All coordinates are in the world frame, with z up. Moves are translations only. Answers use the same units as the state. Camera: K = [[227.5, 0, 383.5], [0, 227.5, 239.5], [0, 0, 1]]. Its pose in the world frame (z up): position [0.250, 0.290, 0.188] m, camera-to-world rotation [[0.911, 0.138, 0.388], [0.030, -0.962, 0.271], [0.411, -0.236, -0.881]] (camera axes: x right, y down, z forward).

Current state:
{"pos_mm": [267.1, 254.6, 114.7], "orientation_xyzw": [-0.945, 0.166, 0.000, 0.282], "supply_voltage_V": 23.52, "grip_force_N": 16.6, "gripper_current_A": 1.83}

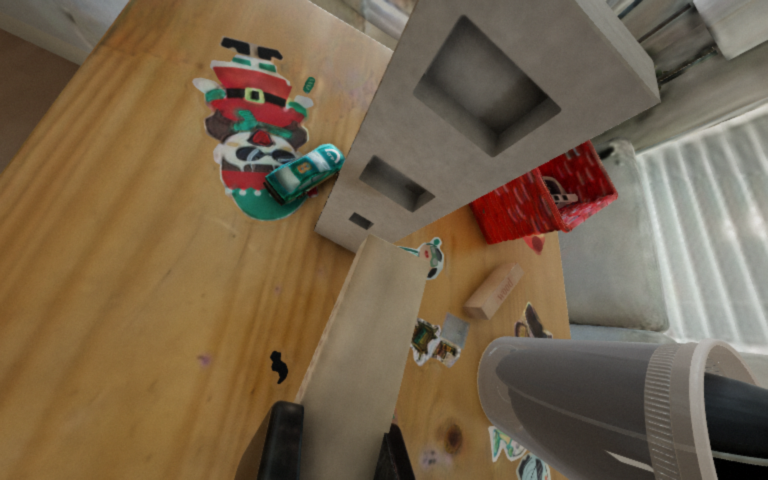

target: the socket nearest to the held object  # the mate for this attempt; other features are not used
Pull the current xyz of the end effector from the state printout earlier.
[267.1, 254.6, 114.7]
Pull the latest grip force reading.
16.6 N
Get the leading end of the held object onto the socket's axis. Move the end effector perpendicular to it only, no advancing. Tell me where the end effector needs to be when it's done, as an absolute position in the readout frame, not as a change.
[257.6, 258.4, 113.5]
